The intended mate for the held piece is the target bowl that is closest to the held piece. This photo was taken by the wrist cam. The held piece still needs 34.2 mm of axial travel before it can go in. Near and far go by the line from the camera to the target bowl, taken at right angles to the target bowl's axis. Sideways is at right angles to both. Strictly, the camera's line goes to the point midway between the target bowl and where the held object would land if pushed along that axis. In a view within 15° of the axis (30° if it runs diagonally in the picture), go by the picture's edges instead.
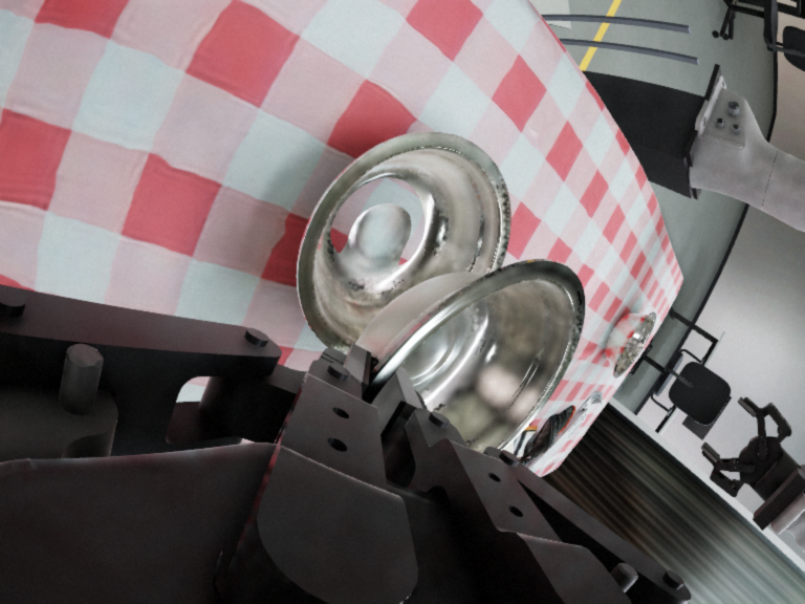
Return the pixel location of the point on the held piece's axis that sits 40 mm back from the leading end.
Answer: [473, 404]
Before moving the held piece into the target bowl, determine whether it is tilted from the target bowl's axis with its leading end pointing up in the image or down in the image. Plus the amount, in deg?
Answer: 0°
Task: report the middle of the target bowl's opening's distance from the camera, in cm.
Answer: 19.7 cm
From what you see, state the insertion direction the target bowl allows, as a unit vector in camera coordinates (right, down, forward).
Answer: [-0.52, -0.48, 0.70]
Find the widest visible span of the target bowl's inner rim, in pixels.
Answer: 226 px
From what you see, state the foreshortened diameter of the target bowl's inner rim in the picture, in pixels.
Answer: 168 px
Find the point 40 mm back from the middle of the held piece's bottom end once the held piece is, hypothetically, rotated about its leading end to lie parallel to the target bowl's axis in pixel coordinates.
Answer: [473, 403]
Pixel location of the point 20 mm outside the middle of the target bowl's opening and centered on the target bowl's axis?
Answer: [442, 277]
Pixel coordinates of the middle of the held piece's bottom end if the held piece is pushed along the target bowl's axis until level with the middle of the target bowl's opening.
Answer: [384, 312]
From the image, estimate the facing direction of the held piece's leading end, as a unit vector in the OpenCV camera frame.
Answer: [-0.53, -0.50, 0.69]
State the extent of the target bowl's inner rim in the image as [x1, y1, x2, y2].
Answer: [311, 147, 501, 355]
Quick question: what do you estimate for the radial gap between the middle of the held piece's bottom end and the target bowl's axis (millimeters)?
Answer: 33.5 mm
